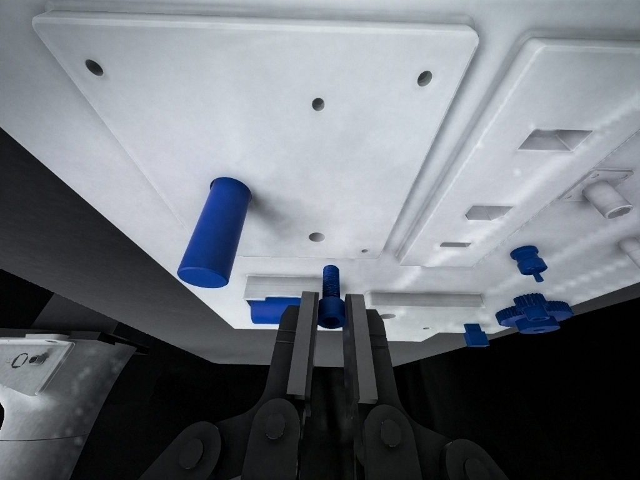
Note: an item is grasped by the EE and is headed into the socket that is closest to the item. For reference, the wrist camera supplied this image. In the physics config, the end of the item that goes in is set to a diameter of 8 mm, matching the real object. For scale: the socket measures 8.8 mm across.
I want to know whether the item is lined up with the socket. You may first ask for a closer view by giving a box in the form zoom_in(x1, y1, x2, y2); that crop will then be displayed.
zoom_in(260, 200, 410, 350)
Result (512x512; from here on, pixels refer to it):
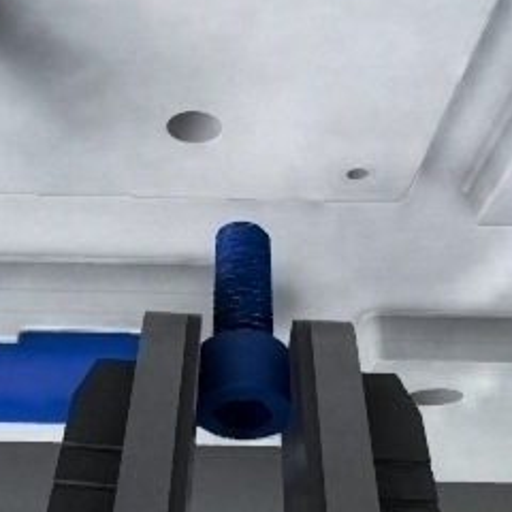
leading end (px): [242, 238]
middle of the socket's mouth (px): [194, 128]
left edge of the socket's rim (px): [167, 128]
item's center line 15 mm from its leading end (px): [243, 323]
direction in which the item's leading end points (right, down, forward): [0.04, -0.65, 0.76]
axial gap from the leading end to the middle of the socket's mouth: 20.0 mm
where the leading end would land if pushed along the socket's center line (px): [241, 128]

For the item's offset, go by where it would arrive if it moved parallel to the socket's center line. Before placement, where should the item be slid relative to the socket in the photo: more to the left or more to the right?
It should be slid more to the left.

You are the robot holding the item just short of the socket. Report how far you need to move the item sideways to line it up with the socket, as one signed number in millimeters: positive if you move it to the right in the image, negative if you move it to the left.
-7.5 mm

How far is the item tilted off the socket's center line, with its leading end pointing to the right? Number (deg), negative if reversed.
1

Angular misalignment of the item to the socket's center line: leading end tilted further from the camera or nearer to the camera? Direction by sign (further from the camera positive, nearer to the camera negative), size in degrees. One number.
15

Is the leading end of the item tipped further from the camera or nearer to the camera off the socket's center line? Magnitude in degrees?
15° further
